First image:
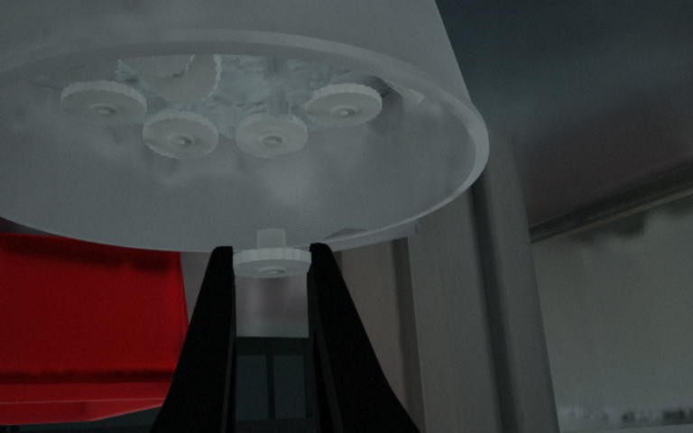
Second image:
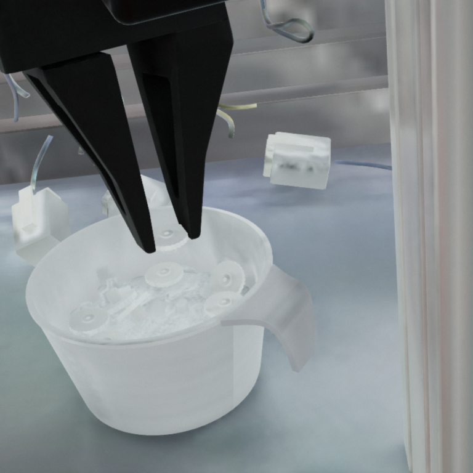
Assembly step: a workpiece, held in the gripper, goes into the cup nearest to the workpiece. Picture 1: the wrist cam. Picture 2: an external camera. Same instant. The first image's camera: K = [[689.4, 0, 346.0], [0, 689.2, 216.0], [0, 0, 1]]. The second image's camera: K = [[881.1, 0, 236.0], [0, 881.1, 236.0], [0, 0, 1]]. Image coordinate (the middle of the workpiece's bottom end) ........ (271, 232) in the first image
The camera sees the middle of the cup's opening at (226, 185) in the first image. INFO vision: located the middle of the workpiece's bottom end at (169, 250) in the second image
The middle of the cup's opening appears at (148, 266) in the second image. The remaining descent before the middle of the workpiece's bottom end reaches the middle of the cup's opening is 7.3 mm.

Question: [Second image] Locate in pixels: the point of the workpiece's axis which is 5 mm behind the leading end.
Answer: (167, 239)
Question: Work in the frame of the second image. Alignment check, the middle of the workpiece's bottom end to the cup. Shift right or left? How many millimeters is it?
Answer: Left, 8.8 mm
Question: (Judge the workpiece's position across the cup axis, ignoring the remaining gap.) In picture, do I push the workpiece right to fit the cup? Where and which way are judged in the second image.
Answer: No
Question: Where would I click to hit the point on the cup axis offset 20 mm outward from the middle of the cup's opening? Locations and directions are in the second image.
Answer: (138, 220)
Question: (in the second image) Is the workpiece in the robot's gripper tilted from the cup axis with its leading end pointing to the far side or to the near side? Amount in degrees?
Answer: Far side, 1 degree
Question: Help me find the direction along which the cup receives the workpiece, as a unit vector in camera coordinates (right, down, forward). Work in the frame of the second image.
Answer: [0.13, 0.85, 0.51]
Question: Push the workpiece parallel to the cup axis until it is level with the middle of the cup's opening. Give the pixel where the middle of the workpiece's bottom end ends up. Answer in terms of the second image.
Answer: (173, 267)
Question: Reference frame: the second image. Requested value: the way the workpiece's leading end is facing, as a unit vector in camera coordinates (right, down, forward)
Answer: [0.12, 0.84, 0.53]
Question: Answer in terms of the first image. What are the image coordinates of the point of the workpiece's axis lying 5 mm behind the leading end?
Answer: (272, 258)
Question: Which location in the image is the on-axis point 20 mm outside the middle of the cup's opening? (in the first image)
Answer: (228, 294)
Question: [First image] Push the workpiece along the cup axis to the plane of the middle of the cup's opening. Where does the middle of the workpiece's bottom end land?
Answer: (270, 195)
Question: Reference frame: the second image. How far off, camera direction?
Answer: 4.0 mm too close to the camera.
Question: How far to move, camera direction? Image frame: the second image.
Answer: 4.0 mm away from the camera.
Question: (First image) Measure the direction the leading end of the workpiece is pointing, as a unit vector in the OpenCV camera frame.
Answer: [-0.06, -0.96, 0.28]
